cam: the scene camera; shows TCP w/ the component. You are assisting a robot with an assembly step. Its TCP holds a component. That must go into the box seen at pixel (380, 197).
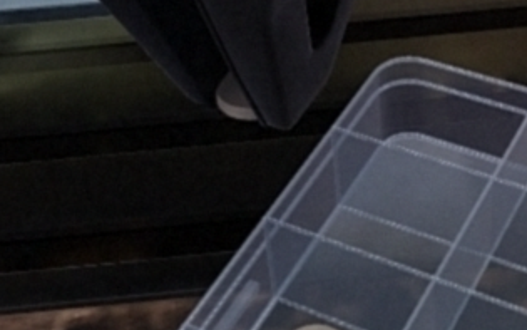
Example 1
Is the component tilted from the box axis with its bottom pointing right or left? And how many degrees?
0 degrees
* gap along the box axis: 20 mm
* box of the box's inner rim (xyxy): [267, 129, 489, 275]

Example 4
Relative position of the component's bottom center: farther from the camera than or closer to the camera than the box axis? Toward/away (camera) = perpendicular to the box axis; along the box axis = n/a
farther

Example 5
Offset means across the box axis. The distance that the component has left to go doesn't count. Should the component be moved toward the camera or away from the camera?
toward the camera
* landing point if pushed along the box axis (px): (263,192)

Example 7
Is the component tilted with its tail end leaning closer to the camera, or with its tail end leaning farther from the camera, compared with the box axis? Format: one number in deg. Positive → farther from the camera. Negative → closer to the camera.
-1

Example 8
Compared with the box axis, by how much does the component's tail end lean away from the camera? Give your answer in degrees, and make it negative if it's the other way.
-1

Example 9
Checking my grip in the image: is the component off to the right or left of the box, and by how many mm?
Left, 20 mm

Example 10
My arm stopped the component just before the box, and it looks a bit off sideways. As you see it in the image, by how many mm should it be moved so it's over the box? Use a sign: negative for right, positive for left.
-20 mm
